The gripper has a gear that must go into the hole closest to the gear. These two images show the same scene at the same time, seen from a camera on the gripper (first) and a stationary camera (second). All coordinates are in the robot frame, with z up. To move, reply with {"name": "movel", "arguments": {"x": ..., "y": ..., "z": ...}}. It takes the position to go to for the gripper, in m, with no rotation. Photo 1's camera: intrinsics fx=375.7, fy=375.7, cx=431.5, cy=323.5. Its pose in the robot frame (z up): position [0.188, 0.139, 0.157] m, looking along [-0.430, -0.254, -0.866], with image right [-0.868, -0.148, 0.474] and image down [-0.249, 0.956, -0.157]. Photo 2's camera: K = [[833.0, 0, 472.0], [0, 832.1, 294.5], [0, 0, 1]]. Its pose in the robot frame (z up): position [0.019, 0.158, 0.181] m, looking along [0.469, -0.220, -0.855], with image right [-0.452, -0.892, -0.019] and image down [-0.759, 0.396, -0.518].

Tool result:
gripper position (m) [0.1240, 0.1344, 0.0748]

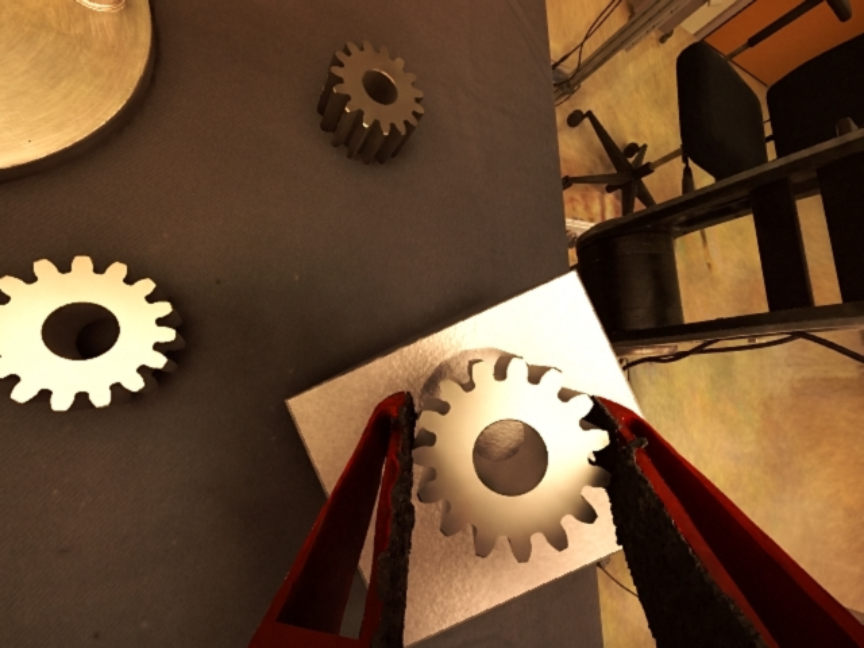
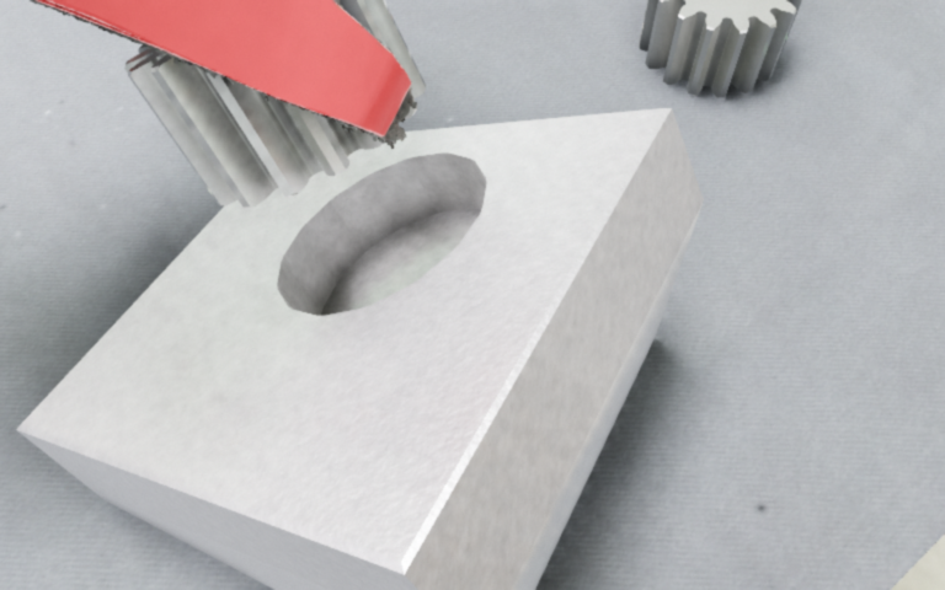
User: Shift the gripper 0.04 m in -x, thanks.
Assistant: {"name": "movel", "arguments": {"x": 0.0840, "y": 0.1344, "z": 0.0748}}
